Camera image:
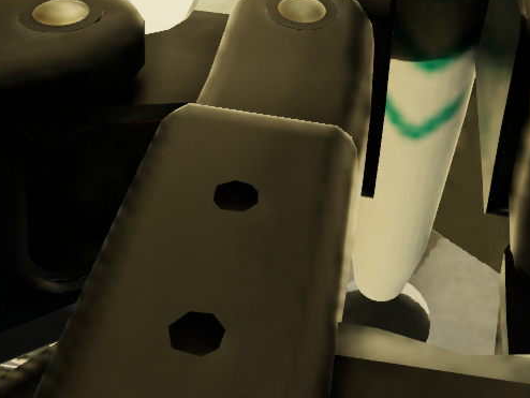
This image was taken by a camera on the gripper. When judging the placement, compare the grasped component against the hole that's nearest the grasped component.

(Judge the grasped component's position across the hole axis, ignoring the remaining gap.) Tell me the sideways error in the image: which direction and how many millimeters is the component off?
Right, 2.0 mm
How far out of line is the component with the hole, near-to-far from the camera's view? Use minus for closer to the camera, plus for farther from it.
+6.3 mm
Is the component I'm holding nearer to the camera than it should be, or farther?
It's farther than it should be.
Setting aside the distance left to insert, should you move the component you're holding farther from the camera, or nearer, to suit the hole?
Nearer
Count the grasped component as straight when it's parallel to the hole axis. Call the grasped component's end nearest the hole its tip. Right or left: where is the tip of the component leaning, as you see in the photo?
left
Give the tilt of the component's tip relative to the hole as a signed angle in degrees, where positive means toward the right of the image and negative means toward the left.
-12.0°
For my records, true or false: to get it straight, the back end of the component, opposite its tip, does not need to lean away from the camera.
False
